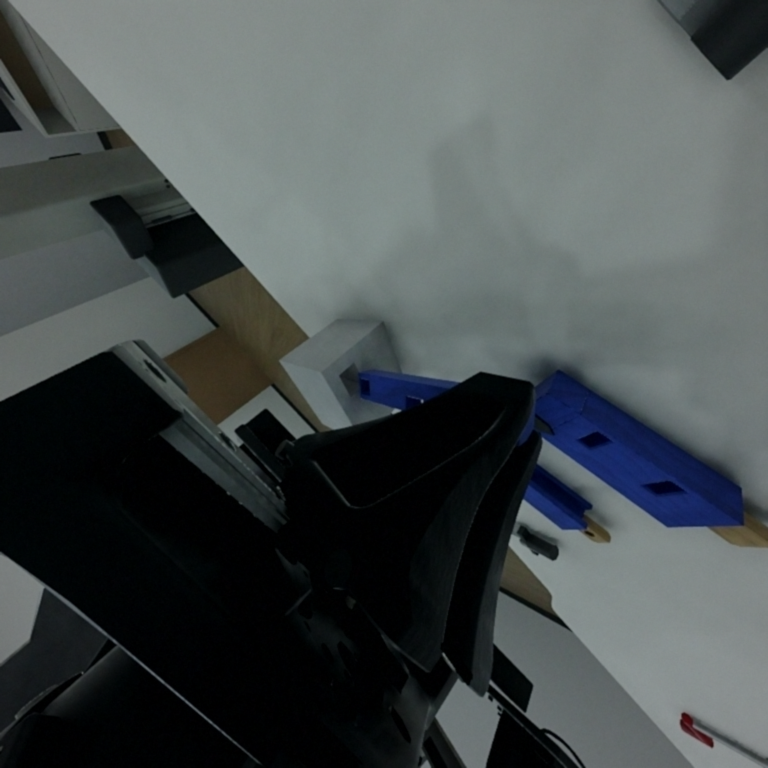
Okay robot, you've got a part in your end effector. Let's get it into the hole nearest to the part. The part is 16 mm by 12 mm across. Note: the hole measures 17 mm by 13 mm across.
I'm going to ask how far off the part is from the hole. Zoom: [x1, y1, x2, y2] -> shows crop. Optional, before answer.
[300, 300, 460, 460]
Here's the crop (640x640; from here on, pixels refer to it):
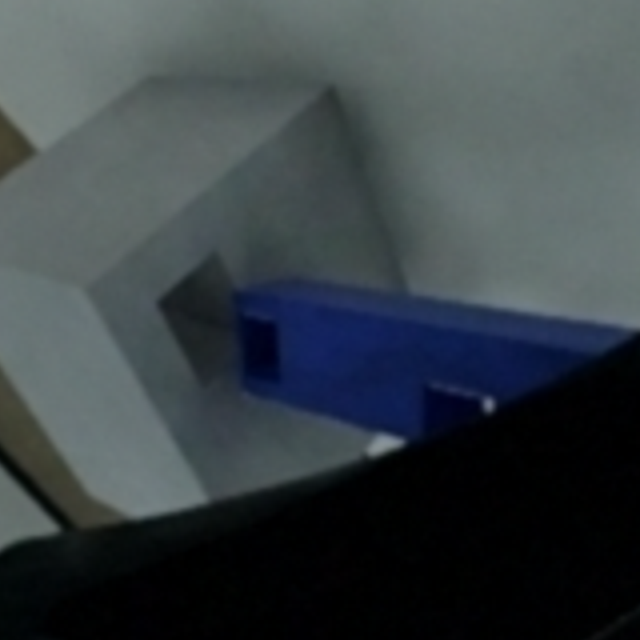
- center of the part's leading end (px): (268, 334)
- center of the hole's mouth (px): (209, 320)
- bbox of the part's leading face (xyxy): [231, 276, 302, 393]
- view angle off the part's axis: 38.1°
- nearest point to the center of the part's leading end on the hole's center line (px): (226, 324)
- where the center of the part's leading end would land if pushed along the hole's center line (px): (251, 329)

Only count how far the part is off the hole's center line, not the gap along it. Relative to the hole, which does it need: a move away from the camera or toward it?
toward

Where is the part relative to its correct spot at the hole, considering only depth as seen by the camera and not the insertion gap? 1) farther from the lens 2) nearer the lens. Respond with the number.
1

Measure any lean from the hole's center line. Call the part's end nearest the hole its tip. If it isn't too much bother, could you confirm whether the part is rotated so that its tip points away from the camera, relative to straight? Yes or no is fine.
Yes

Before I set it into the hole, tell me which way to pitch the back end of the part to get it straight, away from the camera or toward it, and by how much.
Away from the camera by 6.3°

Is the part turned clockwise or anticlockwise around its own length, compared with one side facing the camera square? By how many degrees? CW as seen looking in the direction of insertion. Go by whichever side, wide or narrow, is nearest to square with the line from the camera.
anticlockwise, 21.3°

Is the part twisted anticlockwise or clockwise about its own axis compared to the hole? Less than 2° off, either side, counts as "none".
clockwise

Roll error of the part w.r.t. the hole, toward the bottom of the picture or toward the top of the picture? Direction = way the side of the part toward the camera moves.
up

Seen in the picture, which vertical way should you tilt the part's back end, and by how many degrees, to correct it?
Down, 1.8°

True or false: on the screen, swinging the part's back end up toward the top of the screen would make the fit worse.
True
